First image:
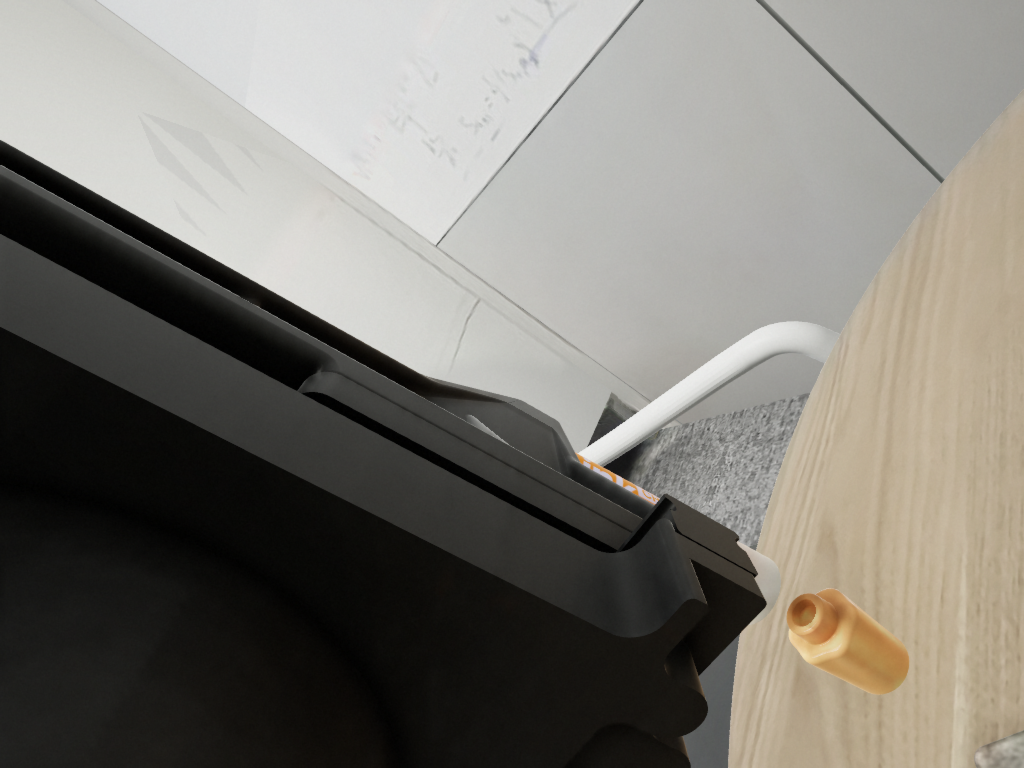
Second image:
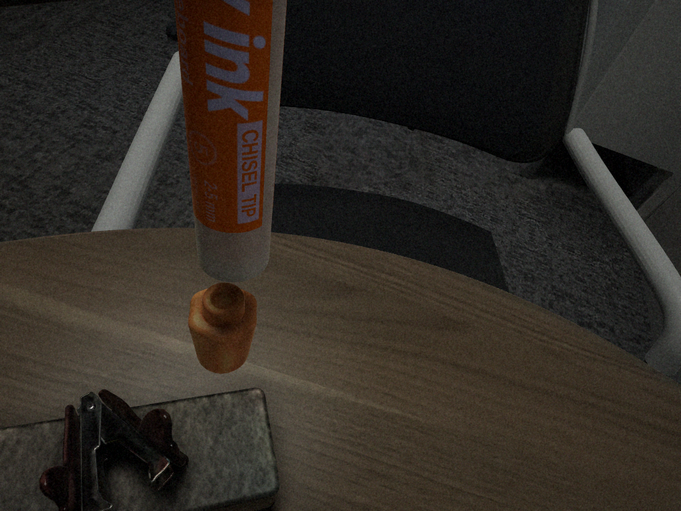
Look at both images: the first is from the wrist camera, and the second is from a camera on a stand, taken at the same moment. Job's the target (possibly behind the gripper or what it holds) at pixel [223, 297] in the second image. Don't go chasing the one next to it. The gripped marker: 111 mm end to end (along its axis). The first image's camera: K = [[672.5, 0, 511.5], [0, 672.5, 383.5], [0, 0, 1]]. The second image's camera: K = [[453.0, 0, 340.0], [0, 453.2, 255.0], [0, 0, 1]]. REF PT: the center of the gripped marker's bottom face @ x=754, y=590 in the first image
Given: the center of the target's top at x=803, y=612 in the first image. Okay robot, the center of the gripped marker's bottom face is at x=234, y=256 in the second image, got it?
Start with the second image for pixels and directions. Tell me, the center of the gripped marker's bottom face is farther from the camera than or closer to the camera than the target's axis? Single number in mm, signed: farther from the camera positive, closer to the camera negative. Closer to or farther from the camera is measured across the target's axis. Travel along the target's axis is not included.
4.9
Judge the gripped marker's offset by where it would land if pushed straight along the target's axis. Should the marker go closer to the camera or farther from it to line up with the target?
Closer
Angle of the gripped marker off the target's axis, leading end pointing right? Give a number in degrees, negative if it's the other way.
2
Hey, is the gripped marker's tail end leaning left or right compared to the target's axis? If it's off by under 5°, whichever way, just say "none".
none
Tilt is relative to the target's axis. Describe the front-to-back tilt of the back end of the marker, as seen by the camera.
Leaning away from the camera
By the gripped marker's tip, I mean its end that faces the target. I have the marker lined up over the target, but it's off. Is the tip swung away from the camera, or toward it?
Toward the camera.
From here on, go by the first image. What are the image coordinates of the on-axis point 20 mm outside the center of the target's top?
x=745, y=574
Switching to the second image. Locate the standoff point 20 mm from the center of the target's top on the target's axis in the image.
x=224, y=248
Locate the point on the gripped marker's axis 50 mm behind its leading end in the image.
x=231, y=58
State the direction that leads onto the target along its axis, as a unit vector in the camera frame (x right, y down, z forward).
[-0.20, 0.64, 0.75]
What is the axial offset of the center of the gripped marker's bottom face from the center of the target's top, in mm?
11.2 mm
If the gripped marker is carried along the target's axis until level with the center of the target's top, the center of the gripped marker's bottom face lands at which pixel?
x=233, y=282
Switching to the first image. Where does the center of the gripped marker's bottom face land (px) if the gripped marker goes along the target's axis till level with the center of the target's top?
x=785, y=611
